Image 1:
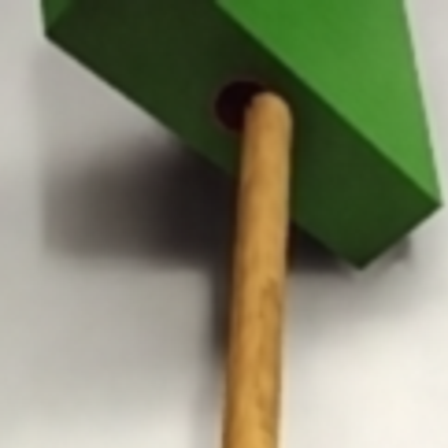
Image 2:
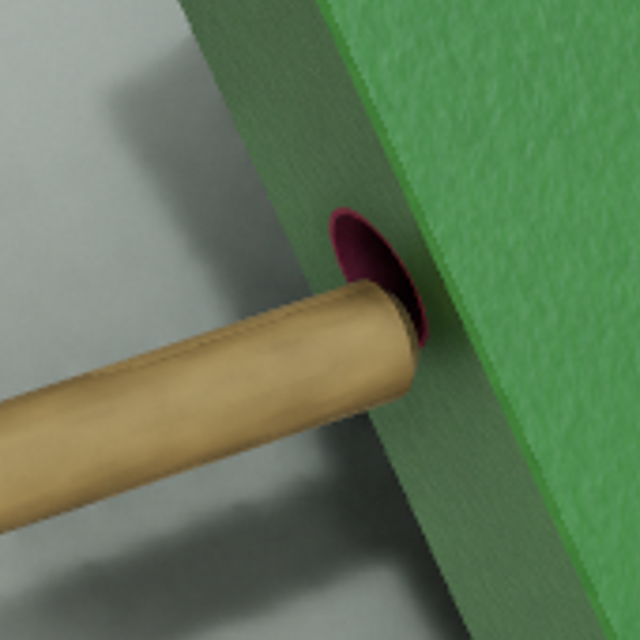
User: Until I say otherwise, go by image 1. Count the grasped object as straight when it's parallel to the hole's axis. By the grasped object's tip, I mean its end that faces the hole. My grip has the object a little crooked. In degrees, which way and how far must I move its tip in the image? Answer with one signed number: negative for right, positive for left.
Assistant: 7.7°
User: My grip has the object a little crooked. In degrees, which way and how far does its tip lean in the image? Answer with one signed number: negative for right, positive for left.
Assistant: -7.7°
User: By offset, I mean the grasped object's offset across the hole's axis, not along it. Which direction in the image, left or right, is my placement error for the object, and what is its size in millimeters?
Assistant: Right, 4 mm
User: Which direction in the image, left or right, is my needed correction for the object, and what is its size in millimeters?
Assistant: Left, 4 mm
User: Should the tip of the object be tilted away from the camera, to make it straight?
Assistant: No
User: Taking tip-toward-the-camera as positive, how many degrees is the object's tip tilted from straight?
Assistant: -10.5 degrees
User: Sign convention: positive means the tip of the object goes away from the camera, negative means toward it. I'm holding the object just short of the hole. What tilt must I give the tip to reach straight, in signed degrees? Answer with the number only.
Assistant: -10.5
